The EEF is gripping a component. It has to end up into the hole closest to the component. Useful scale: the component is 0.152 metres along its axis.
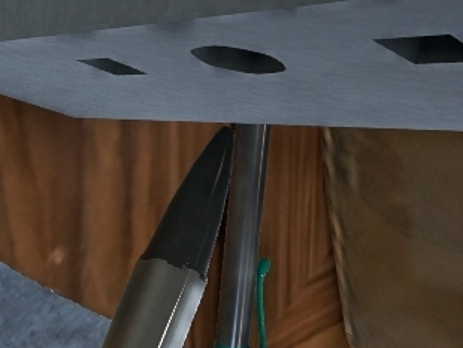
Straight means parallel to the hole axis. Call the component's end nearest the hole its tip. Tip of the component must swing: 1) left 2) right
1
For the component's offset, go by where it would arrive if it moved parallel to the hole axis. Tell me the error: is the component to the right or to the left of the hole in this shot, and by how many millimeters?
To the right, 0.7 millimeters
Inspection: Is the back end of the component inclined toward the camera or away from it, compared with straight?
The back end is inclined 12° toward the camera.
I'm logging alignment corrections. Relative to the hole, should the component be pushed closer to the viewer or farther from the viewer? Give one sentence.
It should be pushed farther from the viewer.
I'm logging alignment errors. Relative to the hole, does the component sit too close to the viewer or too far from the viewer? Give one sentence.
It sits too close to the viewer.
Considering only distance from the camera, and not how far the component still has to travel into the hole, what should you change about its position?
Move it farther from the camera
